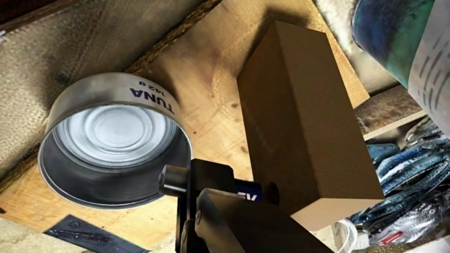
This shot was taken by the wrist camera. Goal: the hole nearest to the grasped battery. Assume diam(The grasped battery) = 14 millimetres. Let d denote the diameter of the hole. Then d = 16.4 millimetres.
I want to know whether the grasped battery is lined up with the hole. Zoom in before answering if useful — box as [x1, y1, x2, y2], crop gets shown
[180, 113, 320, 253]
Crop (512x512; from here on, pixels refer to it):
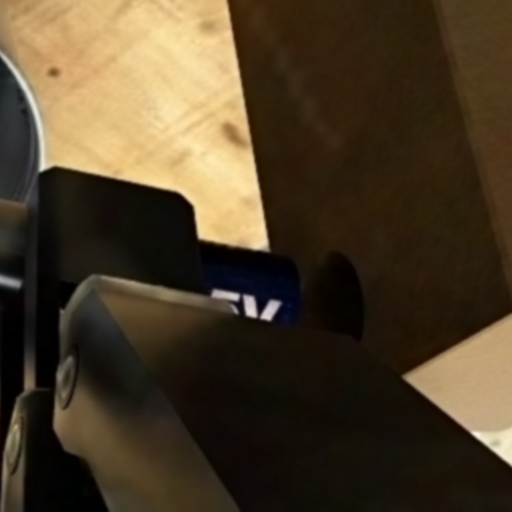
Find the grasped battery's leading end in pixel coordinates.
(281, 306)
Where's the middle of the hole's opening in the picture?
(331, 311)
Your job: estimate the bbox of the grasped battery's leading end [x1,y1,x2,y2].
[261, 256, 303, 357]
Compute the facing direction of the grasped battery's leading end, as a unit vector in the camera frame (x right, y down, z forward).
[0.94, 0.22, 0.27]
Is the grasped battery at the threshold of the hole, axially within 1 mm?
no
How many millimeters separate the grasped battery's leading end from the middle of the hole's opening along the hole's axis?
4.9 mm
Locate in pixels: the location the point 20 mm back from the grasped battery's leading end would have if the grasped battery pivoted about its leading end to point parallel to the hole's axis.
(149, 303)
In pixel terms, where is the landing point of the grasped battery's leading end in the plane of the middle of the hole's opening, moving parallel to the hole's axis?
(312, 306)
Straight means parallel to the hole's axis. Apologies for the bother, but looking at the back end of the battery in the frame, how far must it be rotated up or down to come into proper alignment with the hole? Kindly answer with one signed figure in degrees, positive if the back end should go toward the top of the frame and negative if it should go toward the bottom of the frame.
-8°
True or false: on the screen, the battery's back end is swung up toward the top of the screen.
True
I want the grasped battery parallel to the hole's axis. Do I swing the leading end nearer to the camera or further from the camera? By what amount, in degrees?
6° further
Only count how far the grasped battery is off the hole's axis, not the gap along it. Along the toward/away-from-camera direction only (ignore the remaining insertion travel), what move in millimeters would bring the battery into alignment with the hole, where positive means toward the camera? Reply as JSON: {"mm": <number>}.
{"mm": 5.3}
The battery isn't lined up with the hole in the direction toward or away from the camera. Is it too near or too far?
Too far
